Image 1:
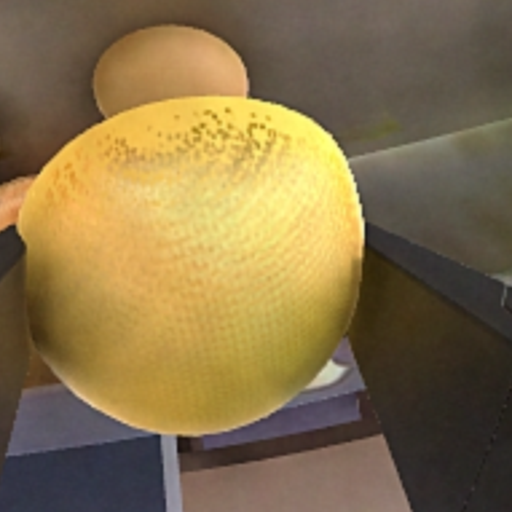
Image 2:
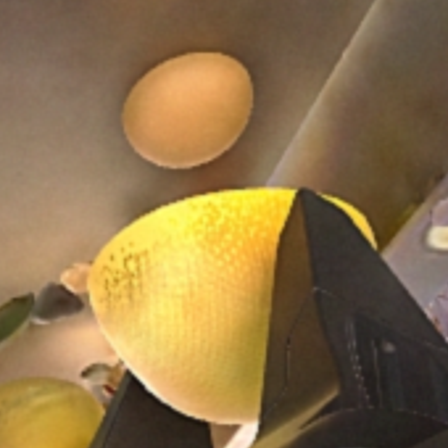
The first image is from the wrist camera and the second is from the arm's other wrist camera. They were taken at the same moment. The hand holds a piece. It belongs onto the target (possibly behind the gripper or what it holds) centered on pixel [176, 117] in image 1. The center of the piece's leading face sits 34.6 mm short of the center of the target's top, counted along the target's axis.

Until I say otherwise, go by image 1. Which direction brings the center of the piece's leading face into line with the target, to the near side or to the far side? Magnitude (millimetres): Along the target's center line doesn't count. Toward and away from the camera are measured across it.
2 mm to the near side
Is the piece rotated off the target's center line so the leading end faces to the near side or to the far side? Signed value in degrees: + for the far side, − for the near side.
-3
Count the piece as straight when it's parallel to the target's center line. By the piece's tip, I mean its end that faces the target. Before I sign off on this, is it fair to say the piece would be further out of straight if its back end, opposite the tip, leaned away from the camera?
Yes
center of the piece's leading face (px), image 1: (195, 248)
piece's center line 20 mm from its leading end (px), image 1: (203, 350)
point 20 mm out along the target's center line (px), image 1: (186, 180)
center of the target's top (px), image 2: (196, 144)
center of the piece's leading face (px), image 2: (238, 270)
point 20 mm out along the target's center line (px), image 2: (213, 212)
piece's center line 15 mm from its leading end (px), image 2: (256, 336)
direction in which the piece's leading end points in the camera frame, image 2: [-0.24, -0.84, 0.49]
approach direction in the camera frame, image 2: [-0.22, -0.81, 0.54]
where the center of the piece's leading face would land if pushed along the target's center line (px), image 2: (206, 146)
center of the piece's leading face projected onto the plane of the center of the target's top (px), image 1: (177, 127)
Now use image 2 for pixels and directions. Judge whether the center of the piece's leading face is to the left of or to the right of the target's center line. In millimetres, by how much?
2 mm right
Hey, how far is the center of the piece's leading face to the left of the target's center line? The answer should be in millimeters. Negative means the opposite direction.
-2
